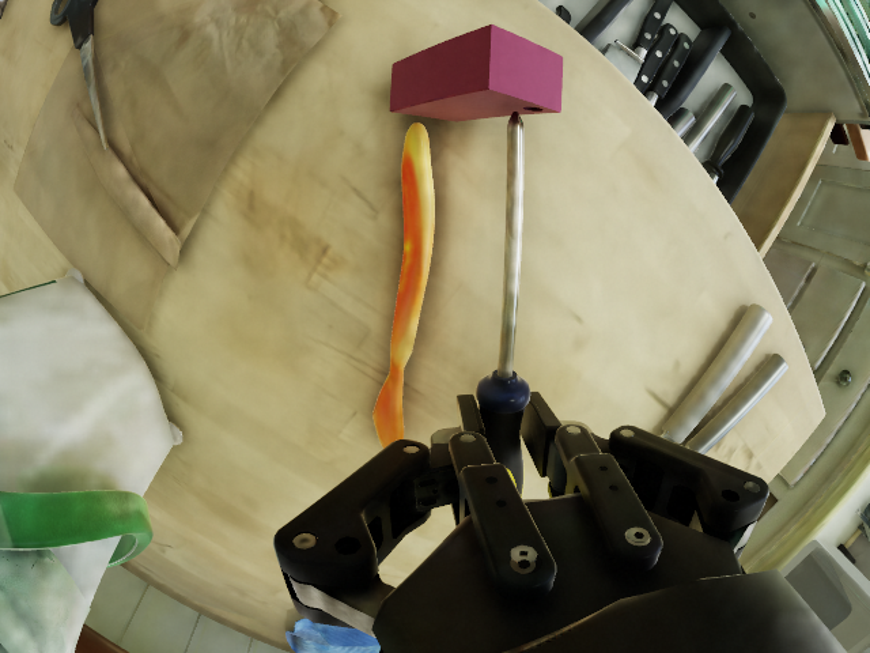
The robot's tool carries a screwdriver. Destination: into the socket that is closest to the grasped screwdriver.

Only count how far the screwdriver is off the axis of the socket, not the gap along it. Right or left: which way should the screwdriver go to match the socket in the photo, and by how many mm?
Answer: Right, 6.0 mm

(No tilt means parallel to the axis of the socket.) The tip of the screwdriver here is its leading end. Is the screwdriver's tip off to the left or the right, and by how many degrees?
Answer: The left, 3°

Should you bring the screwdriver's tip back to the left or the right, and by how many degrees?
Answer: The right, 3°
